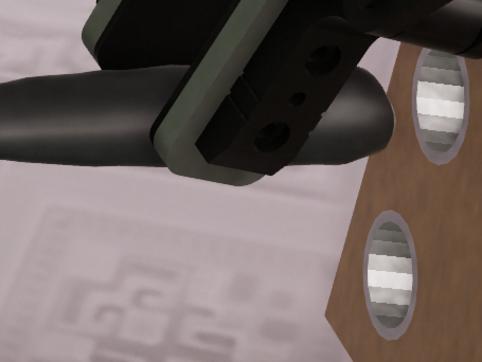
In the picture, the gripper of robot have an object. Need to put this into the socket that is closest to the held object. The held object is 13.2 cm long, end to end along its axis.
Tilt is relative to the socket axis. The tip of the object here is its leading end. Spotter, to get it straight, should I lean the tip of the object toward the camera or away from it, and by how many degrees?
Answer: Toward the camera, 11°

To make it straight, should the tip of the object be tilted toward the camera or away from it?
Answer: The tip should be tilted 11° toward the camera.

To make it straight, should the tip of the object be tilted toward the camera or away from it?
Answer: The tip should be tilted 11° toward the camera.

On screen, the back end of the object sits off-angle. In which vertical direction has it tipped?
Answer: Down

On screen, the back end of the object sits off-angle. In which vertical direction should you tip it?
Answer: Up

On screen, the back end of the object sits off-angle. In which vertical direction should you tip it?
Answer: Up

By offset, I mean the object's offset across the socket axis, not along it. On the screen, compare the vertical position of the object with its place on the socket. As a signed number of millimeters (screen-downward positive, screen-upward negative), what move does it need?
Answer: -3 mm

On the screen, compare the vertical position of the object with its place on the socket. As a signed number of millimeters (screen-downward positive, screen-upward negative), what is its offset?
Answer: +3 mm

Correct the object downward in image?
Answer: No

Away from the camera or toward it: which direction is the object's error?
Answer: Toward the camera.

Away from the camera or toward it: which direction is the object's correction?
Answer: Away from the camera.

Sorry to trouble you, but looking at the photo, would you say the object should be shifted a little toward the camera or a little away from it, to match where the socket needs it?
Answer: away
